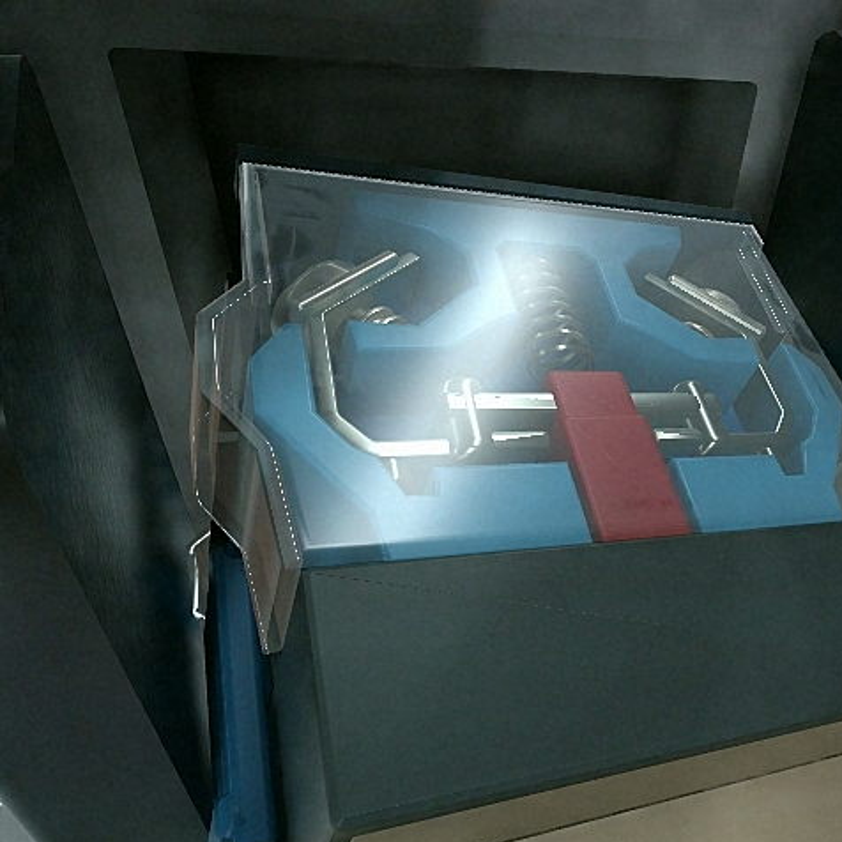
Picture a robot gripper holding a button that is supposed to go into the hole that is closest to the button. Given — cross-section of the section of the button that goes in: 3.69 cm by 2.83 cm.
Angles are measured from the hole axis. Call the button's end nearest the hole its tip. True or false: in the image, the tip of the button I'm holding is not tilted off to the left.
False

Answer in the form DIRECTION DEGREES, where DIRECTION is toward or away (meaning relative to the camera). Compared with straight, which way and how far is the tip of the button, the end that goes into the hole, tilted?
toward 10

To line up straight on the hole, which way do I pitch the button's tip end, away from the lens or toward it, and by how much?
Away from the lens, 10°

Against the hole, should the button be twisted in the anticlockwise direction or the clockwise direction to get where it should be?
anticlockwise

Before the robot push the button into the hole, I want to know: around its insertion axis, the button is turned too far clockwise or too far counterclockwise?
Too far clockwise

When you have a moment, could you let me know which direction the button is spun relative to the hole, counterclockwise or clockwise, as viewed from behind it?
Clockwise

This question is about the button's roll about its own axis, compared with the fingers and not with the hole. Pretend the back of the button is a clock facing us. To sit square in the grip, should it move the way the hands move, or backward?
It should move backward, 13°.

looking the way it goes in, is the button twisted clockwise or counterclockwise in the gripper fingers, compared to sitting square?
clockwise

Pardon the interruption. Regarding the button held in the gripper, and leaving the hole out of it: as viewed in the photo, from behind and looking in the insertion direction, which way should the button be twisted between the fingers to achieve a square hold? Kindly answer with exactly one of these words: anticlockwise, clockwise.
anticlockwise
